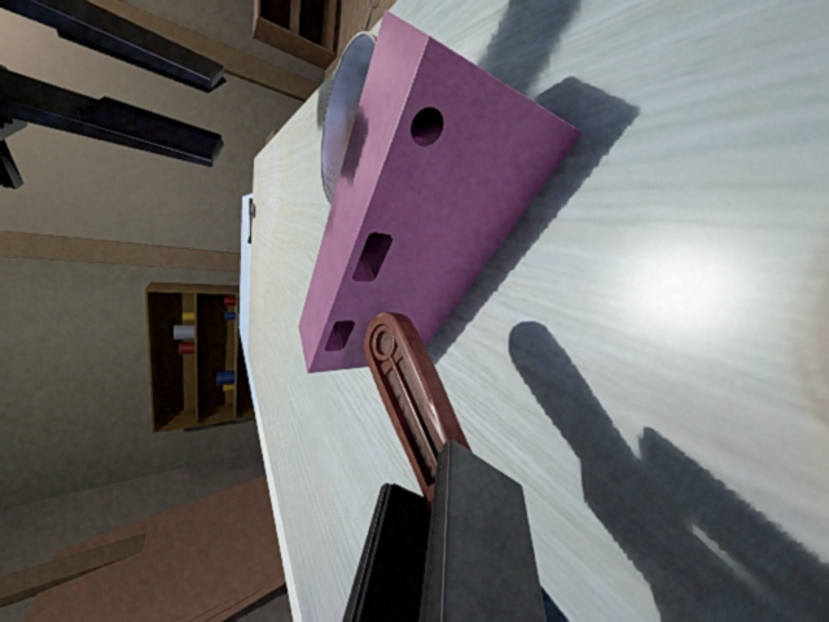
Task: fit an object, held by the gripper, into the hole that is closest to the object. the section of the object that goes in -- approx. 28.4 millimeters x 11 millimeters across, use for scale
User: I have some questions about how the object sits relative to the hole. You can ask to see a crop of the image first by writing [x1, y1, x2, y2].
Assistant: [300, 190, 620, 510]
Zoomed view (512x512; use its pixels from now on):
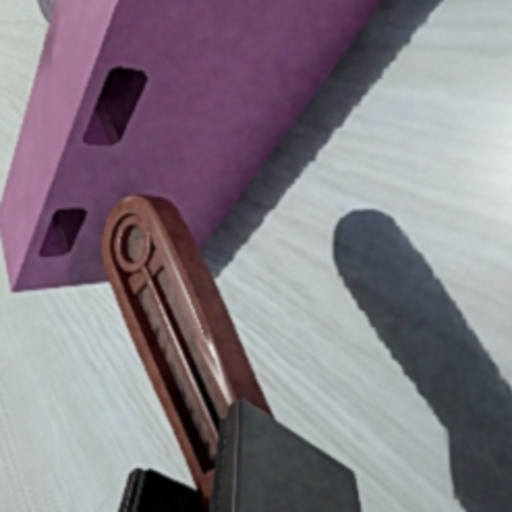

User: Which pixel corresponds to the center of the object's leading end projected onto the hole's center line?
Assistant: (142, 172)

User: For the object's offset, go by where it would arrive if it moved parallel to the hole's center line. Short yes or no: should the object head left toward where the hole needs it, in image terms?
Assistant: No

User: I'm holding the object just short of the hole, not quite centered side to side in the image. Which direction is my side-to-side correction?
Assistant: Rightward.

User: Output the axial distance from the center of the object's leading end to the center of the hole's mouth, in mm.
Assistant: 27.2

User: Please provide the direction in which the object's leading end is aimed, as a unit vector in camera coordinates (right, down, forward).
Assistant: [-0.40, -0.75, 0.52]

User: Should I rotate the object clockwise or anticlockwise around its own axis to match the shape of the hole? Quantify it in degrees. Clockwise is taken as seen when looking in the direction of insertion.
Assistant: 12° anticlockwise

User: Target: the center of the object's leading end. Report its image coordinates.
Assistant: (126, 206)

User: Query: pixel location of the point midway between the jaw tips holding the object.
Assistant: (234, 475)

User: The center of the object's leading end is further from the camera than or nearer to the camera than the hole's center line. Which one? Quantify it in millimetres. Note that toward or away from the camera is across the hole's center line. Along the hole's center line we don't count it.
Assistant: 12.0 mm further

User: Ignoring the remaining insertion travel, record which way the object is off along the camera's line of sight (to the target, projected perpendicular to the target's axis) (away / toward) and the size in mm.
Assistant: Away, 12.0 mm

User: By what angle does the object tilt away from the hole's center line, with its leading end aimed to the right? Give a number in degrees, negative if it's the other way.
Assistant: -2

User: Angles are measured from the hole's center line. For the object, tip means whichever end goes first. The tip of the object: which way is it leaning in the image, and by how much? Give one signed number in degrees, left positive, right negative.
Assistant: 2°

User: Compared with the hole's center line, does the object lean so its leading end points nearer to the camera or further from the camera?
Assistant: Nearer

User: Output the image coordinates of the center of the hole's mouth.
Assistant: (114, 109)

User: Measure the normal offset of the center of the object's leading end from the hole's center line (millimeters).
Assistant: 14.4
